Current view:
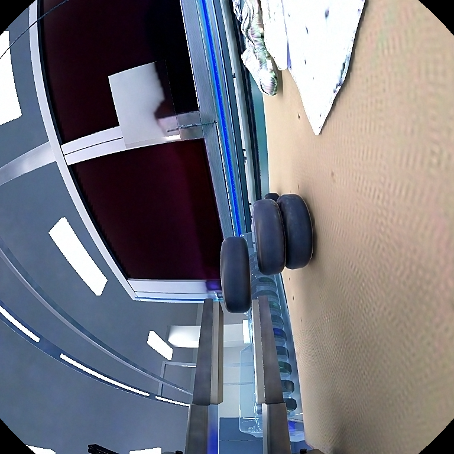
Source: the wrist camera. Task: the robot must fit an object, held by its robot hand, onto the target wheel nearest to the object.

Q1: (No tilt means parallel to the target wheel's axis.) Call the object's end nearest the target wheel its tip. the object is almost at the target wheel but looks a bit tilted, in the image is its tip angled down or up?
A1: its tip is angled down.
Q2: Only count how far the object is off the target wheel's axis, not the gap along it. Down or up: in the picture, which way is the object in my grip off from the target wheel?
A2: down
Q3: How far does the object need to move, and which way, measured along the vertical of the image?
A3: 20 mm toward the top
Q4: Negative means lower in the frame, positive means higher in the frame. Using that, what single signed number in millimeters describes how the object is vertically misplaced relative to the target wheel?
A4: -20 mm
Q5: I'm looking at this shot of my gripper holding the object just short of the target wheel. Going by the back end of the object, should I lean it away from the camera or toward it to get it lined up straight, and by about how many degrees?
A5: Away from the camera, 2.3°
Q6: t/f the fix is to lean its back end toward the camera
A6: false
